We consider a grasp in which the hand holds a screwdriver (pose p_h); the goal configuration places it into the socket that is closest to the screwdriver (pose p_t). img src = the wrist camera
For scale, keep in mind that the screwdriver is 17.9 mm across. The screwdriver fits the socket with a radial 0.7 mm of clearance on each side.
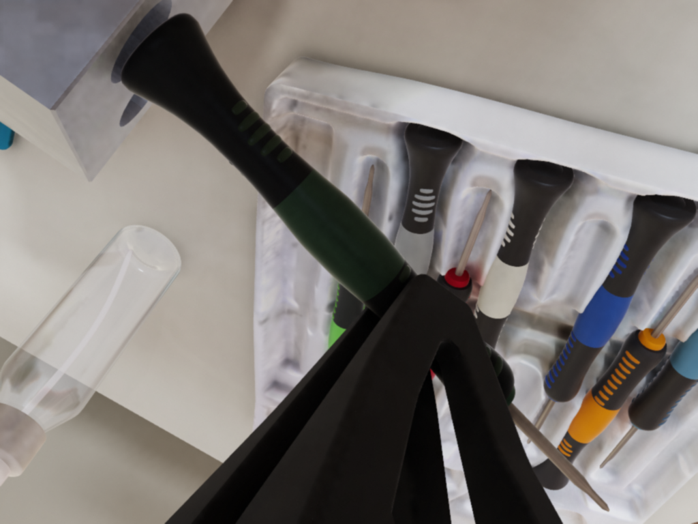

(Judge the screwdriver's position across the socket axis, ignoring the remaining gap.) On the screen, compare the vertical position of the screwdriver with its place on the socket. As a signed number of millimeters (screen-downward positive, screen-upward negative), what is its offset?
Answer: -1 mm
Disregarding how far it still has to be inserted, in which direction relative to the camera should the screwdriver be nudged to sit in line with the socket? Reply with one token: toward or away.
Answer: away
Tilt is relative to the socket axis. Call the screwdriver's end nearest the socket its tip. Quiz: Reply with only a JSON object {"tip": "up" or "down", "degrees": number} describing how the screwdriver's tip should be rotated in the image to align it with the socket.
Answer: {"tip": "down", "degrees": 9}
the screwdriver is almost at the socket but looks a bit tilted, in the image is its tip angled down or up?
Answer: its tip is angled up.
